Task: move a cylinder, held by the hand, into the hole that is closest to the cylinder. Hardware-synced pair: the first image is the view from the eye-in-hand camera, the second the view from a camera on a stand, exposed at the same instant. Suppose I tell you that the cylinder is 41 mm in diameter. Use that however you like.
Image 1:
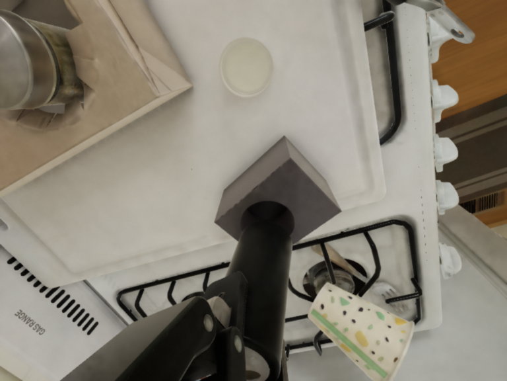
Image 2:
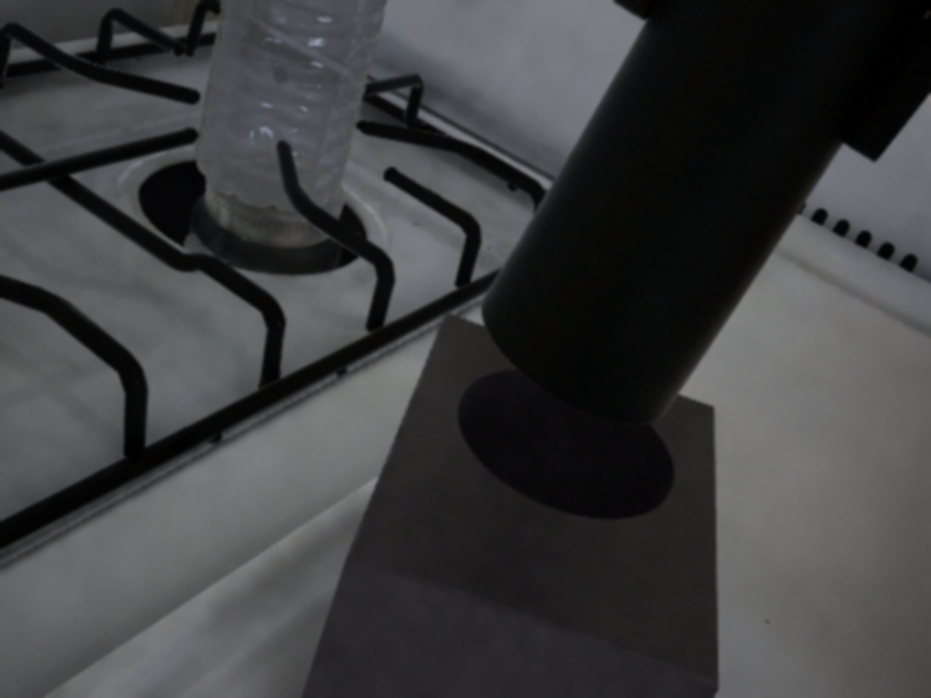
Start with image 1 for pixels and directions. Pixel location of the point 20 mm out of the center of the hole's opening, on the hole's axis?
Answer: [267, 240]
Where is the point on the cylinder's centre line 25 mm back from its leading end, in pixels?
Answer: [260, 264]
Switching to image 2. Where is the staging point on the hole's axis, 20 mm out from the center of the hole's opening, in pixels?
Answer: [602, 356]
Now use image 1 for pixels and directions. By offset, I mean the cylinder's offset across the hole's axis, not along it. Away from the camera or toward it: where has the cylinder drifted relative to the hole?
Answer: Away from it
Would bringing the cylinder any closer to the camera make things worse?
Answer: No
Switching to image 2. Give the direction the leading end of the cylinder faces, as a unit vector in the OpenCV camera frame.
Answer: [-0.44, 0.77, 0.47]
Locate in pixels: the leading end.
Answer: [574, 354]
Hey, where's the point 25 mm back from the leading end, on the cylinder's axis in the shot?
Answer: [640, 249]
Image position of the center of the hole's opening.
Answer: [566, 438]
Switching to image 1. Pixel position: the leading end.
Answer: [265, 243]
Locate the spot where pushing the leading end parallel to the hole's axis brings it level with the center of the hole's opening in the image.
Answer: [265, 231]
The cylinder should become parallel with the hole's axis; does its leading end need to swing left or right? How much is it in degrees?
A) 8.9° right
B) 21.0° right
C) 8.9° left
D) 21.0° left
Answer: C
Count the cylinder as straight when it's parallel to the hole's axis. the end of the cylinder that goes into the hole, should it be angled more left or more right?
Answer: left
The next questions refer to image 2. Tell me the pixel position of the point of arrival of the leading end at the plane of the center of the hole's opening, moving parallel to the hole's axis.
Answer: [549, 415]
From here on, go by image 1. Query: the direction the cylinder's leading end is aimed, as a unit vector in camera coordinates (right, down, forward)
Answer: [0.19, -0.40, 0.90]
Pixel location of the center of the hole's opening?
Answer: [267, 224]
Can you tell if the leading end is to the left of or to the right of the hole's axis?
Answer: left
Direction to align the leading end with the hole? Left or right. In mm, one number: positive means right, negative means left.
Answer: 1.4
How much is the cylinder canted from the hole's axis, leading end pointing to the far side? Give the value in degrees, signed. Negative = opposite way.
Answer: 4.6
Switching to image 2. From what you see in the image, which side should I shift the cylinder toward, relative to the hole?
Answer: The right
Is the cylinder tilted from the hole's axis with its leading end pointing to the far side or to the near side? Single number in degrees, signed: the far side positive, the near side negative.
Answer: -4.6
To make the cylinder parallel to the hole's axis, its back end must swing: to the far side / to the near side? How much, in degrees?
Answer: 4.6° to the near side
